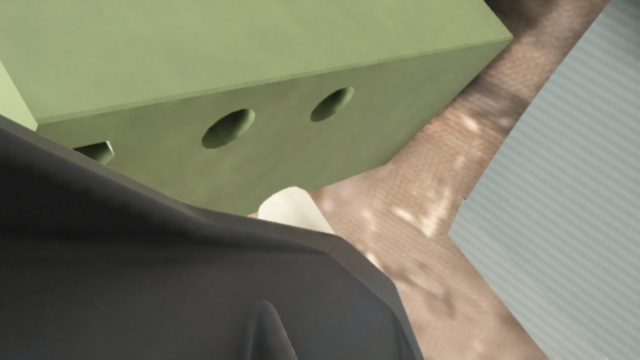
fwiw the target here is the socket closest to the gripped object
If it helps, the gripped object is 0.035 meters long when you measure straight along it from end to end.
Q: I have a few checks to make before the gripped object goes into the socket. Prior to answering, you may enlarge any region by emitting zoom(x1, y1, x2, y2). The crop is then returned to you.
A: zoom(90, 70, 290, 270)
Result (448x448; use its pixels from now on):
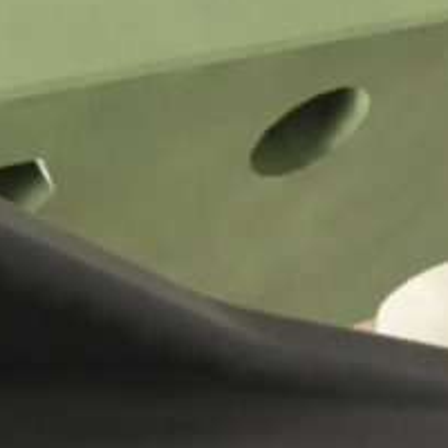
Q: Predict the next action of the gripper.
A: Shift the gripped object 0.0017 m towards the camera. Then guide it straight in.
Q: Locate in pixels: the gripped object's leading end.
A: (417, 284)
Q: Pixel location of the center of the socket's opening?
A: (310, 132)
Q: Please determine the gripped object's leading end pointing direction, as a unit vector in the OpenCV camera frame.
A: [-0.54, -0.81, 0.22]
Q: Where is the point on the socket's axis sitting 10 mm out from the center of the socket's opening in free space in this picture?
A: (392, 255)
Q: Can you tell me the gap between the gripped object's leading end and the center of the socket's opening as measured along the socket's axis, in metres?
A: 0.0120 m
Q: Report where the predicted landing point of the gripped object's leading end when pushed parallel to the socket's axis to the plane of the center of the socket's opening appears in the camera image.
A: (319, 138)
